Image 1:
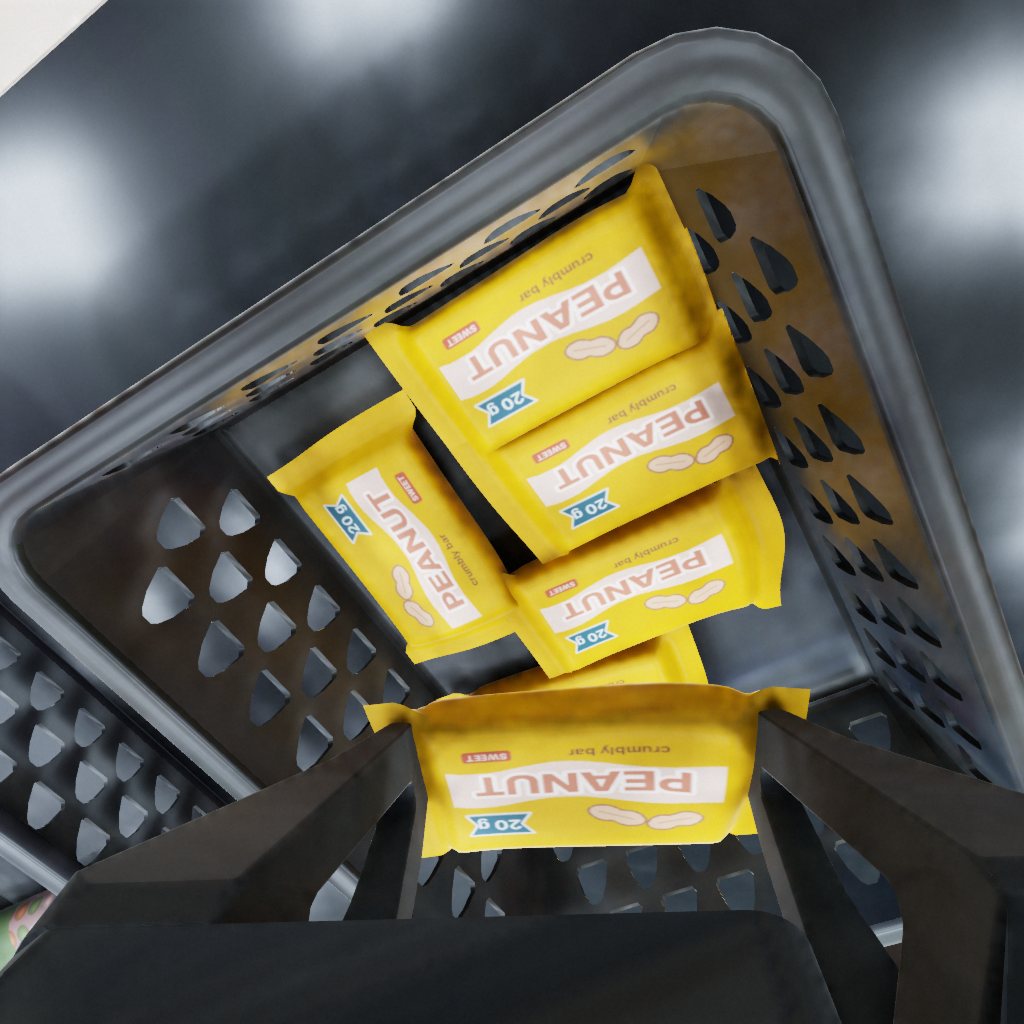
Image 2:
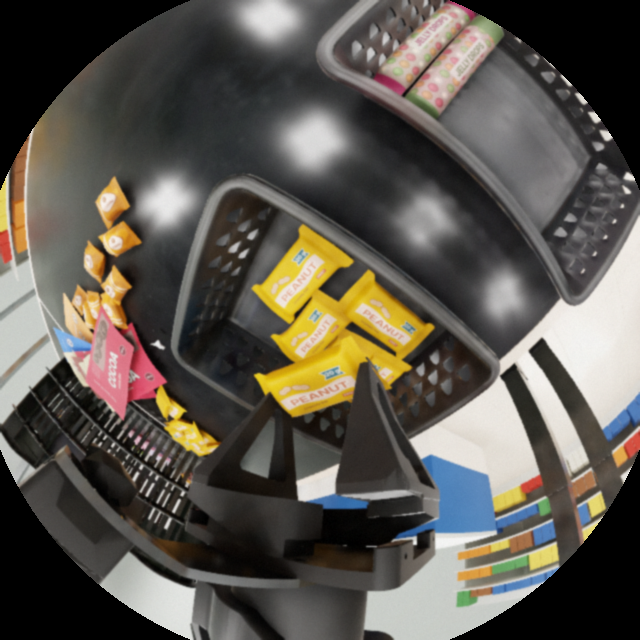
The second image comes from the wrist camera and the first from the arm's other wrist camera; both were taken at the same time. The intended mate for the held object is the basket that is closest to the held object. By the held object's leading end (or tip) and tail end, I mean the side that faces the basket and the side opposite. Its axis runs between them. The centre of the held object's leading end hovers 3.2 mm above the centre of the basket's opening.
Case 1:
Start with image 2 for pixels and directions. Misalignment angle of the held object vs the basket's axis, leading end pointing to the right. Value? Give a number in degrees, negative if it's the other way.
-1

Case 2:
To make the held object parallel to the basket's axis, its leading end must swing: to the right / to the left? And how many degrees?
1° right
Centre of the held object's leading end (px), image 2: (318, 377)
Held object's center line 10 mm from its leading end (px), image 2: (315, 389)
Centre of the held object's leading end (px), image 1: (583, 744)
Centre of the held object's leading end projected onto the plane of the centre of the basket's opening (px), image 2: (319, 373)
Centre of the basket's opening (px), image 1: (591, 735)
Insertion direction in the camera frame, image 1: [0.04, -0.50, 0.87]
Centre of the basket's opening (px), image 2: (316, 373)
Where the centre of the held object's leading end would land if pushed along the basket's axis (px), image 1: (582, 731)
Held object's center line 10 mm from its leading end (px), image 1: (584, 785)

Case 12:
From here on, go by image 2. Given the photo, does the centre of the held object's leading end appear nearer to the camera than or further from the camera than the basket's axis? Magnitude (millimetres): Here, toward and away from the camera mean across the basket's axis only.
0.4 mm nearer
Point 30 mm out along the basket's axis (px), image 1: (601, 873)
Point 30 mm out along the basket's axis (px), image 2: (304, 411)

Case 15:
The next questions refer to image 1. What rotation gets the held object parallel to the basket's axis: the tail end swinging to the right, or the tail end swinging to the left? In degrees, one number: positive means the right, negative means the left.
1

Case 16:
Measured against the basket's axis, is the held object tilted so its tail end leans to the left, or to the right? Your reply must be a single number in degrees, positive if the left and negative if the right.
1

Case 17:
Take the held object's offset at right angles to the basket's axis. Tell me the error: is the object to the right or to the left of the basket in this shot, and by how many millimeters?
To the left, 1.7 millimeters

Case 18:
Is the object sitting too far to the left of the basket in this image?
Yes
